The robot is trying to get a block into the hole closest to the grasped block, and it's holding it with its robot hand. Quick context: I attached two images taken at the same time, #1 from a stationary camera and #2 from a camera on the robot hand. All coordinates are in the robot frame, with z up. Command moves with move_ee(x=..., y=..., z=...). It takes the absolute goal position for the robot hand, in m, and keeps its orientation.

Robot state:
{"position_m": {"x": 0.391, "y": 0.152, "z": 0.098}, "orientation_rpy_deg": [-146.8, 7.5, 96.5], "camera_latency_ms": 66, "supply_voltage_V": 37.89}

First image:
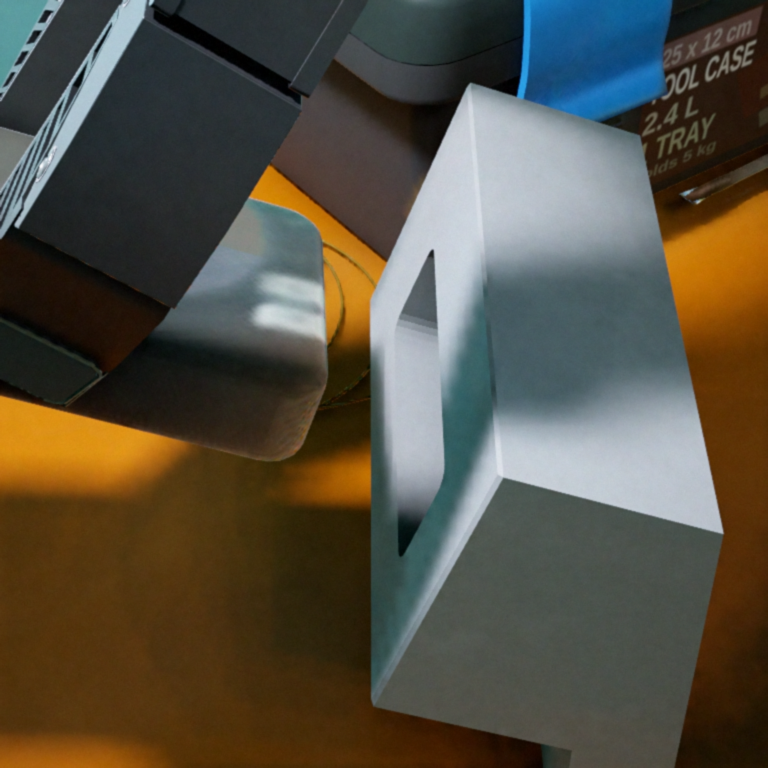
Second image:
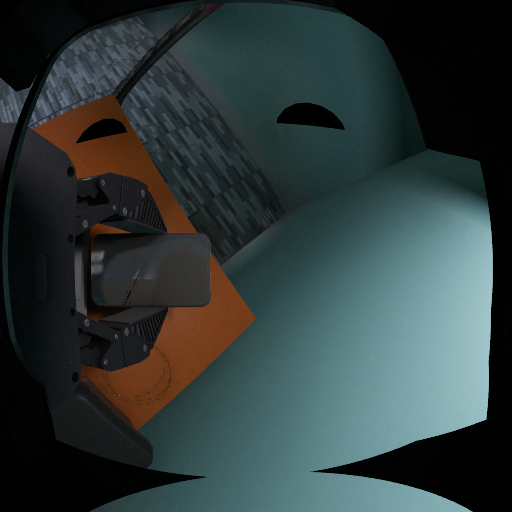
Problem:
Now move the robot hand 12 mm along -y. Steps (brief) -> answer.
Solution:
Now at {"x": 0.391, "y": 0.152, "z": 0.098}
Move by {"x": 0.000, "y": -0.012, "z": 0.000}
x: 0.391 + 0.000 = 0.391
y: 0.152 - 0.012 = 0.140
z: 0.098 + 0.000 = 0.098
Answer: move_ee(x=0.391, y=0.140, z=0.098)
